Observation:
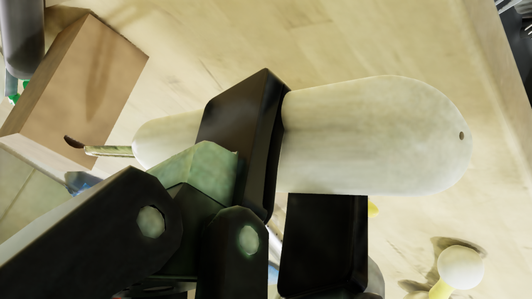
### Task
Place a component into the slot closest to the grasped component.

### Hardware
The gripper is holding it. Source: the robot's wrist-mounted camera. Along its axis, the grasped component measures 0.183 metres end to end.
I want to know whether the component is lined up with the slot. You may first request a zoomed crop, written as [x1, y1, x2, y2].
[20, 100, 120, 200]
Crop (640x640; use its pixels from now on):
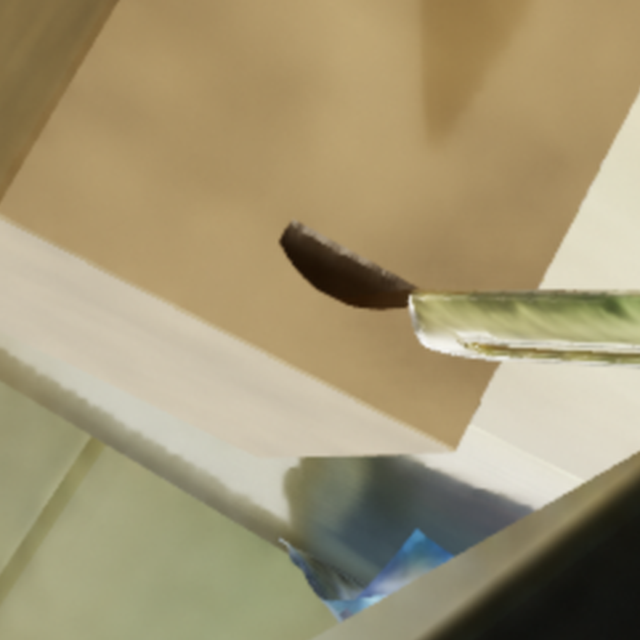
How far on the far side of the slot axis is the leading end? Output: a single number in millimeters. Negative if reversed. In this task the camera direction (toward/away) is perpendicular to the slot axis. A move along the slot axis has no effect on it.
2
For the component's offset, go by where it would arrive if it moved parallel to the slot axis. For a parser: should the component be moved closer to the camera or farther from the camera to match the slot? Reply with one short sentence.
It should be moved closer to the camera.
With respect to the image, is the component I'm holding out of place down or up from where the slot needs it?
down
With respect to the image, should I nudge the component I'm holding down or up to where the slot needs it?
up
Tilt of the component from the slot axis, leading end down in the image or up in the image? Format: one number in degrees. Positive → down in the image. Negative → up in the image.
-1
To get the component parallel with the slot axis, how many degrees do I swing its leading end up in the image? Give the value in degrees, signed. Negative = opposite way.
-1
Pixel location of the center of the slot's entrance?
(344, 275)
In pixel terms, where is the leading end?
(429, 342)
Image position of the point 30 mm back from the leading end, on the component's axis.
(601, 331)
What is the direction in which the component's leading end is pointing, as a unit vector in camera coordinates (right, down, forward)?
[-0.66, 0.03, 0.75]
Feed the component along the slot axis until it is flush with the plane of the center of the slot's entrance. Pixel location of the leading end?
(386, 346)
